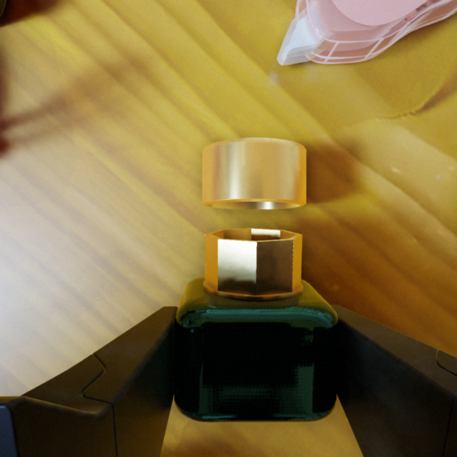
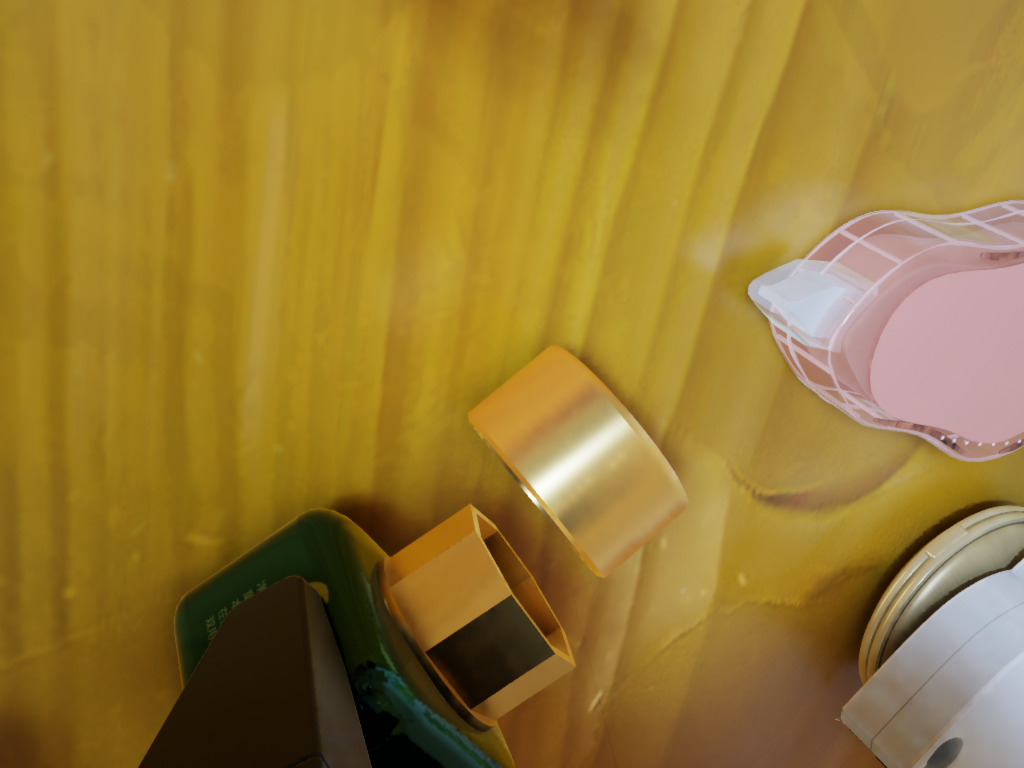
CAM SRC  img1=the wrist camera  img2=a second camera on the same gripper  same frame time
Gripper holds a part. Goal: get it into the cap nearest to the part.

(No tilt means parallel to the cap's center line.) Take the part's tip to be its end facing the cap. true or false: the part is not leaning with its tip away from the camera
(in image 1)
true
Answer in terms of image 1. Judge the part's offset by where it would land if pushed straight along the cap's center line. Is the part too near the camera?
Yes
